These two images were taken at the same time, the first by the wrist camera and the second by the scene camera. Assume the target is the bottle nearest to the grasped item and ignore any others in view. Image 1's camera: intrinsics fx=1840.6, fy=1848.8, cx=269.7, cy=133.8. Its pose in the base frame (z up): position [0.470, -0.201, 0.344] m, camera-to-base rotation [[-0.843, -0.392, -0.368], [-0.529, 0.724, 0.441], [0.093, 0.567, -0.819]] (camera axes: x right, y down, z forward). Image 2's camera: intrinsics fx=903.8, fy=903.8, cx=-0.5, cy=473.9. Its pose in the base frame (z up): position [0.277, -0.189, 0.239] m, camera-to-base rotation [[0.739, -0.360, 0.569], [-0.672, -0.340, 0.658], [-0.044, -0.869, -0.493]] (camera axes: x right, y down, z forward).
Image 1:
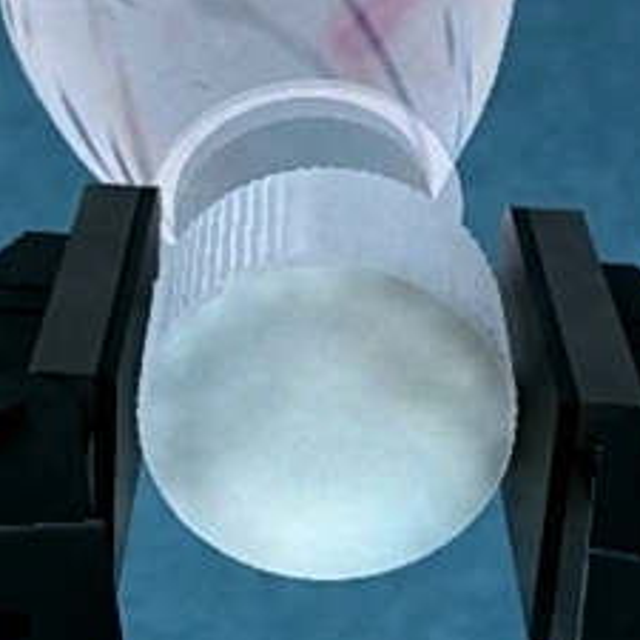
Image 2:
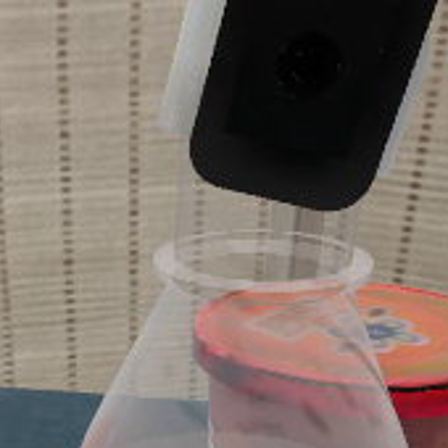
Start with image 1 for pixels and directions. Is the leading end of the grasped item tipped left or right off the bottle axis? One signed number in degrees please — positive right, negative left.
5
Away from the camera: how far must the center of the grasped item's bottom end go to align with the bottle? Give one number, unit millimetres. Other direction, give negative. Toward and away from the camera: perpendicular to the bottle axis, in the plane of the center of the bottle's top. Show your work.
Image 1: leading end at (325, 326), bottle at (304, 225)
Image 2: leading end at (270, 148), bottle at (260, 254)
Let g be the gap along the axis, d the offset away from image 1's camera, and s the offset to the right in image 1
s ≈ 0.3 mm
In image 1 it looks 9.6 mm out along the axis: 0.62 g + 0.79 d = 9.6
In image 2 it looks 14.6 mm out along the axis: 0.96 g - 0.04 d - 0.27 s = 14.6
Solving: g = 15.3 mm, d = 0.1 mm
Answer: -0.1
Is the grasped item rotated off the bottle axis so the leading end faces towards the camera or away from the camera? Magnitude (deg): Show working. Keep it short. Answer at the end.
If it were straight, the grasped item would be seen about 41° from end-on
It's seen about 29° from end-on
Its tail end leans 41 - 29 = 12° towards the camera, so its leading end points away from the camera
Answer: Away, 12°
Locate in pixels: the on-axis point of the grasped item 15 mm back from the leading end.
(326, 412)
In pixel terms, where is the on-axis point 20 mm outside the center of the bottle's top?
(328, 359)
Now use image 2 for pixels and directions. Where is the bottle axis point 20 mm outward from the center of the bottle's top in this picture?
(275, 112)
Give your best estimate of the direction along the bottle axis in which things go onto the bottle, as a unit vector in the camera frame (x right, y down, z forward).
[0.04, 0.87, 0.49]
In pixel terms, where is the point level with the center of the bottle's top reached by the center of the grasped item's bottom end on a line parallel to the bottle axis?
(259, 255)
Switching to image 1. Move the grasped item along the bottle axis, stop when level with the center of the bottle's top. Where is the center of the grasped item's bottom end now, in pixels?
(307, 226)
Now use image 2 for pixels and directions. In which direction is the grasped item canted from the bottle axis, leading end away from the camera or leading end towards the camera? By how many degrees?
Towards, 7°
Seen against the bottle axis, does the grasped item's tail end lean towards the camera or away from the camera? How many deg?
Away, 7°
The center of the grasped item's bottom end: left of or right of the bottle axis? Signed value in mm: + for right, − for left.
-0.2
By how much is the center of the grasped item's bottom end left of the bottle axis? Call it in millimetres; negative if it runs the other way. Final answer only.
0.2
